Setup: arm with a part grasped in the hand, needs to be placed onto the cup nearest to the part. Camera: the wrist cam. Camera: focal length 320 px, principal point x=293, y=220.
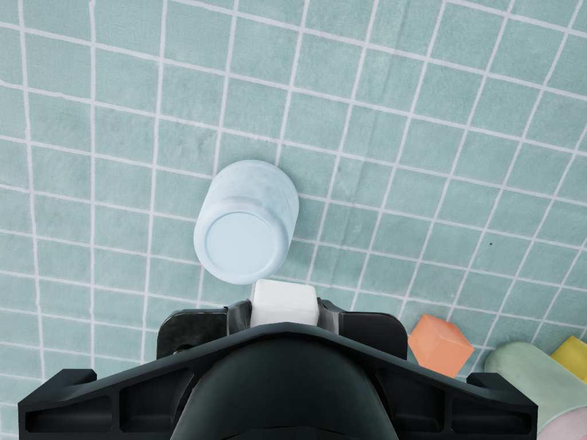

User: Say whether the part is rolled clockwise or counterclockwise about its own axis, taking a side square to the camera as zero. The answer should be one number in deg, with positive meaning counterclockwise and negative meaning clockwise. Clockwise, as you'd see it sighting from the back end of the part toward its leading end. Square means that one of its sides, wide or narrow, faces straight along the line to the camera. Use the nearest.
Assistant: -9
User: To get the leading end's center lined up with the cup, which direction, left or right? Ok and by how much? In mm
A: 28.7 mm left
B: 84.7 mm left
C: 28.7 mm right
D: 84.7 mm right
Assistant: A
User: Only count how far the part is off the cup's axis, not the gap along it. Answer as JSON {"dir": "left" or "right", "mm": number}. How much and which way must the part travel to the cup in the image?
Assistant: {"dir": "left", "mm": 28.7}
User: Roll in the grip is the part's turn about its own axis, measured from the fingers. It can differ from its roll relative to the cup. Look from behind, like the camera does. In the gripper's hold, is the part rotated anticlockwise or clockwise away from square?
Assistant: It's rotated clockwise by 8 degrees.
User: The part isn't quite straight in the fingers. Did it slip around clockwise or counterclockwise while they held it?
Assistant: It slipped around clockwise, 8 degrees.
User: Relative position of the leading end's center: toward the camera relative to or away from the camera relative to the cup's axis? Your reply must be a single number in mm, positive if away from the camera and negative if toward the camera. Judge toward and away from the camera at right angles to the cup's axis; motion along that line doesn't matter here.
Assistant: +28.5
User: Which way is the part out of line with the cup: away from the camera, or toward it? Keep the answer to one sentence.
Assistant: It is out of line away from the camera.
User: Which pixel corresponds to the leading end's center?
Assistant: x=281, y=306
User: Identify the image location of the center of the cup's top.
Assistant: x=240, y=245
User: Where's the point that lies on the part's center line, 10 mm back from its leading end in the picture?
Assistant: x=281, y=316
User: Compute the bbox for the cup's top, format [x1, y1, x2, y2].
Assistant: [194, 201, 286, 285]
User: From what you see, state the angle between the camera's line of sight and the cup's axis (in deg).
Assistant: 25°
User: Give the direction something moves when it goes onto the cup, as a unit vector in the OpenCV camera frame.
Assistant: [-0.03, -0.32, 0.95]
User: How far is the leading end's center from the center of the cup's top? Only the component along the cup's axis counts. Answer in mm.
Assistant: 14.8 mm
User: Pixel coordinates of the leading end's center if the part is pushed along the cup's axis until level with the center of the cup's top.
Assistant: x=282, y=292
